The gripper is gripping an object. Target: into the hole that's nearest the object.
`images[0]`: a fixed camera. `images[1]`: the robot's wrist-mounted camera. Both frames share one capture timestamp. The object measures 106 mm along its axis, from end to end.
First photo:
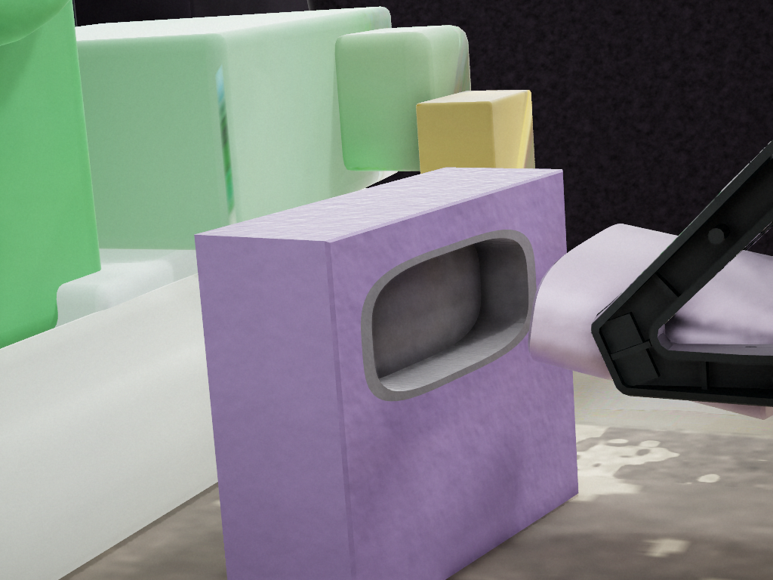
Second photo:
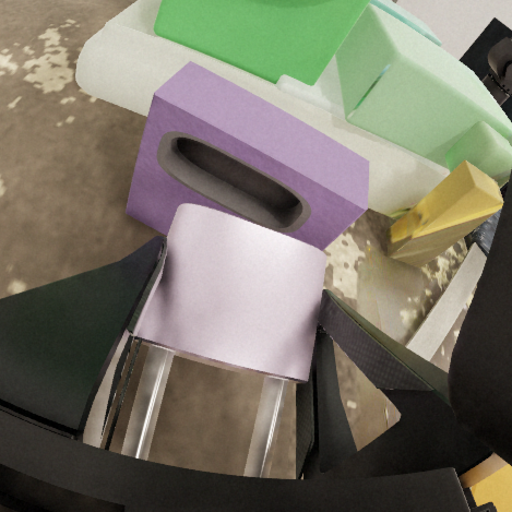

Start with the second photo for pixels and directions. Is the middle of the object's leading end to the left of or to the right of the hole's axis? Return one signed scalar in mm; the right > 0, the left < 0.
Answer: +13.9
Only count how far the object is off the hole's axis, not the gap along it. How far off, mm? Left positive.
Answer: -13.9 mm
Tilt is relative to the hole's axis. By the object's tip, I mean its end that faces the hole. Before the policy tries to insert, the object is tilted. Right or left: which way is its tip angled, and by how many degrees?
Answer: Left, 7 degrees
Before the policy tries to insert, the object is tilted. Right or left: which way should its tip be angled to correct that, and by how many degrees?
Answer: Right, 7 degrees
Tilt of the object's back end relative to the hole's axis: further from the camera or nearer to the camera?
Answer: Further
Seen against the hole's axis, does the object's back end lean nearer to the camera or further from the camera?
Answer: Further
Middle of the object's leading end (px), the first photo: (574, 287)
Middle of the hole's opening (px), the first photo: (456, 311)
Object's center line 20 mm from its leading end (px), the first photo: (672, 310)
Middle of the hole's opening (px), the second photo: (231, 185)
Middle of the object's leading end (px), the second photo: (253, 234)
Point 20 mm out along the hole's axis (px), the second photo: (213, 222)
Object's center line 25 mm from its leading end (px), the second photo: (236, 304)
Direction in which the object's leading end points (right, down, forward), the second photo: [0.19, -0.82, 0.53]
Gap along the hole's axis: 19.0 mm
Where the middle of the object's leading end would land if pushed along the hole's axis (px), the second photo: (266, 197)
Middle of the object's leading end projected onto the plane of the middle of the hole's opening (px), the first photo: (490, 282)
